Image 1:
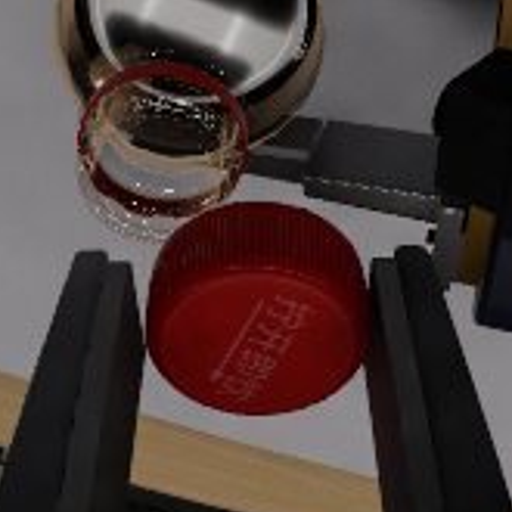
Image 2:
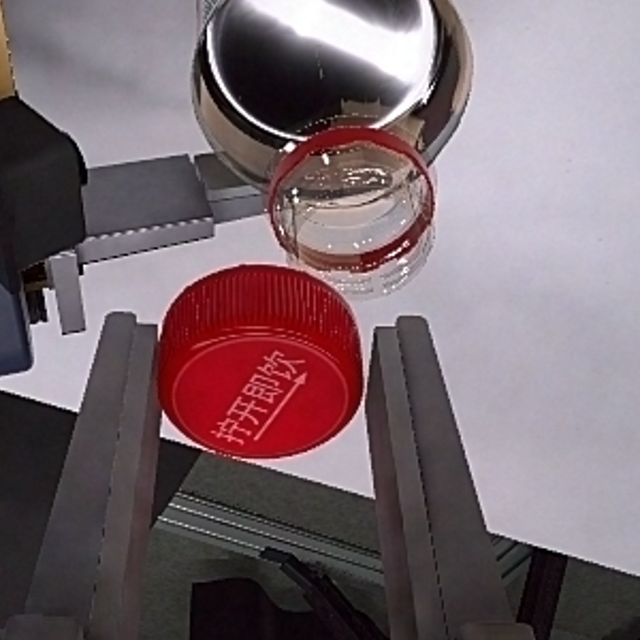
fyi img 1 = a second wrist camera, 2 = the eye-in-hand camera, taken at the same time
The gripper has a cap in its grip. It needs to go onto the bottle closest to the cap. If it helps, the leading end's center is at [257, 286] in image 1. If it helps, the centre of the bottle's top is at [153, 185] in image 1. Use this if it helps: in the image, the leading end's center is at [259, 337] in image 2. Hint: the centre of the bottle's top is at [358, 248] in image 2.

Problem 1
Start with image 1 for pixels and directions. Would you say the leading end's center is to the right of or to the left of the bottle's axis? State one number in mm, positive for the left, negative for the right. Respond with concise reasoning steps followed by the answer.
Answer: Leading end at [257, 286], bottle at [153, 185]
Gap along the axis ≈ 23.2 mm
Pushed straight on, it lands at [260, 191]
Its miss has a component of 106.8 px to the right
Scale that way ≈ 6.13 px/mm
Offset = 106.8 / 6.13 = 17.4 mm
Answer: -17.4
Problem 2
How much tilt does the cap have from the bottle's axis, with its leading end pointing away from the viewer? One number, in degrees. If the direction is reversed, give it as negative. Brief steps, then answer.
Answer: If it were straight, the cap would be seen about 42° from end-on
It's seen about 41° from end-on
Its tail end leans 42 - 41 = 1° toward the viewer, so its leading end points away from the viewer
Answer: 1
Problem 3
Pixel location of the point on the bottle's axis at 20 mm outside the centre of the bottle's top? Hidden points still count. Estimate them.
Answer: [136, 264]
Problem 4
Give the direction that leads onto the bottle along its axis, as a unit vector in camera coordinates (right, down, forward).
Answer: [0.00, -0.67, 0.74]
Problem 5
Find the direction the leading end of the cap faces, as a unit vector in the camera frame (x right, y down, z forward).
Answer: [-0.01, -0.67, 0.75]
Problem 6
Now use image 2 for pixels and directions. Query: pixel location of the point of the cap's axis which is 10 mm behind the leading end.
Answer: [259, 386]
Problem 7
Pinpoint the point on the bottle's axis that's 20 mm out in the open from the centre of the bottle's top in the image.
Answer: [371, 328]
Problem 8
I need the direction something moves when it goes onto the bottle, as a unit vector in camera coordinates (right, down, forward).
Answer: [-0.01, -0.61, 0.79]
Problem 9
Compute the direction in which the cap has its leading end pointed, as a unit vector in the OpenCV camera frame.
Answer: [0.01, -0.62, 0.79]
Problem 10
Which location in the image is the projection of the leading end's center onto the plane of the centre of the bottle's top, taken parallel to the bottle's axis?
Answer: [257, 242]
